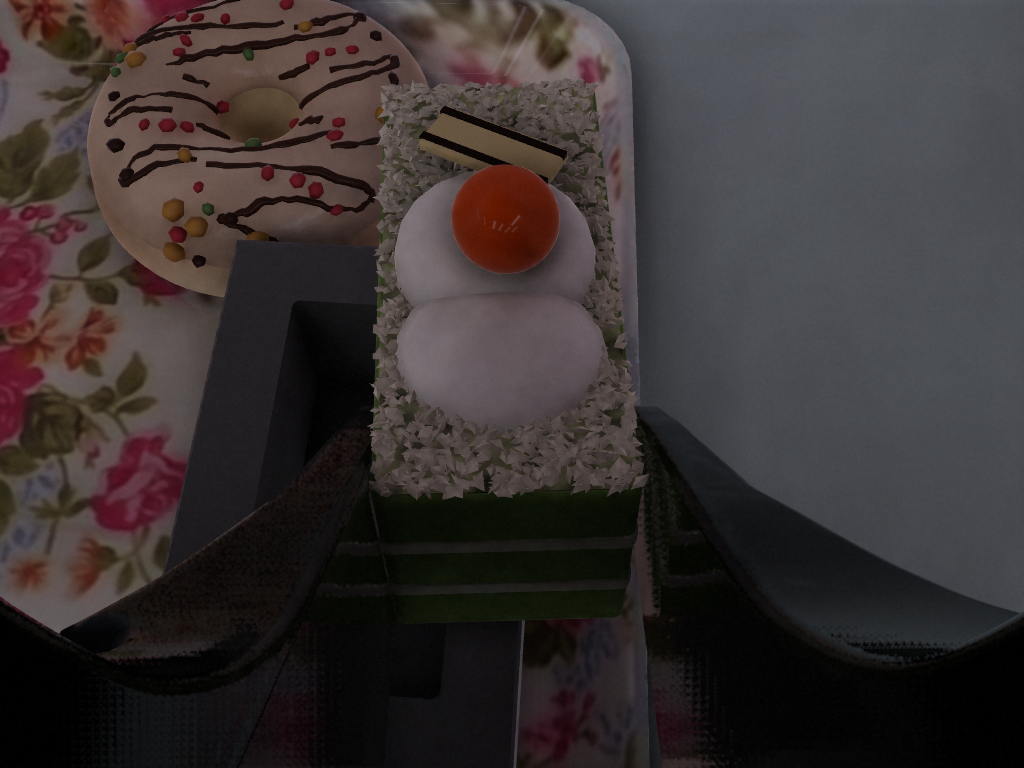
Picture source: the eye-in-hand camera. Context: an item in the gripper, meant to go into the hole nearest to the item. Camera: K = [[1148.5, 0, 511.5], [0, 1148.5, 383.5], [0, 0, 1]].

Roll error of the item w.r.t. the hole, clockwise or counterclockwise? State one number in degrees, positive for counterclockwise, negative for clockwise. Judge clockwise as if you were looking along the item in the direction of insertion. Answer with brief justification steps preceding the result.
Across its lower end, its midline runs from [400, 416] to [601, 409]
Matched to the hole, that would run from [401, 408] to [602, 418]
So it's rolled about 6° counterclockwise
=> +6

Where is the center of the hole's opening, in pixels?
[359, 481]

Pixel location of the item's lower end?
[501, 413]

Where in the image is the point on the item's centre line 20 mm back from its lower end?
[499, 326]

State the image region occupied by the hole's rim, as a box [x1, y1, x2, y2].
[220, 300, 475, 699]

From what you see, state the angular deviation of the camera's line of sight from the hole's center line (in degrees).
26

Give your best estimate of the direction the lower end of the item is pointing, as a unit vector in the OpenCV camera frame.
[0.00, 0.57, 0.82]

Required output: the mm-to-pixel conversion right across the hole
6.5

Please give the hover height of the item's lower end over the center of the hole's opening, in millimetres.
21.4

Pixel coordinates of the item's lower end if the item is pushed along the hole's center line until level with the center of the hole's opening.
[502, 477]

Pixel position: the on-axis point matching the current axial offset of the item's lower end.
[341, 417]
